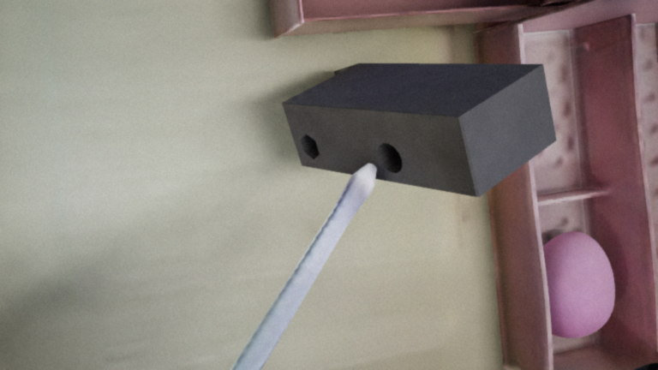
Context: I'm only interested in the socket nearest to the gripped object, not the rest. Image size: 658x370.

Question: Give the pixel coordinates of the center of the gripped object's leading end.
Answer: (371, 167)
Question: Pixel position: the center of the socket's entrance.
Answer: (390, 158)
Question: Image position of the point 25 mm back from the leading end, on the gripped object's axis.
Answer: (339, 218)
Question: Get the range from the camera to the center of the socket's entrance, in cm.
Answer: 24.7 cm
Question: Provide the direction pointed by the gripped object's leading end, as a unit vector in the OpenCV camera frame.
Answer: [0.45, -0.67, 0.59]
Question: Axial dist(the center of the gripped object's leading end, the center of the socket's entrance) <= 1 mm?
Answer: yes
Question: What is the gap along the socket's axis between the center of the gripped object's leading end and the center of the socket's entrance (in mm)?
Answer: 0.7 mm
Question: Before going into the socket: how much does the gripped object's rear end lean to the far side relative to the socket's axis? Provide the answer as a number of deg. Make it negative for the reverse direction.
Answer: -6.8
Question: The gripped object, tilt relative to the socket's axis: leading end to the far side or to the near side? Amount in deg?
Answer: far side, 6.8 deg
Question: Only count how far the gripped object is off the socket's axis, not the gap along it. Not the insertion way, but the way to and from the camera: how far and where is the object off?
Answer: 10.7 mm too far from the camera
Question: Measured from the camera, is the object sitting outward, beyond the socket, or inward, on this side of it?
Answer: Outward
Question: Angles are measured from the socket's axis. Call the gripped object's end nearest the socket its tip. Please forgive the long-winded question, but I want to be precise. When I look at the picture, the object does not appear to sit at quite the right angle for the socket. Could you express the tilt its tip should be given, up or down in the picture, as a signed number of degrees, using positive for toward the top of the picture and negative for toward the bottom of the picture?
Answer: -20.0°
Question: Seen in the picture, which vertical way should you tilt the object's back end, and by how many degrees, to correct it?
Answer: Up, 20.0°
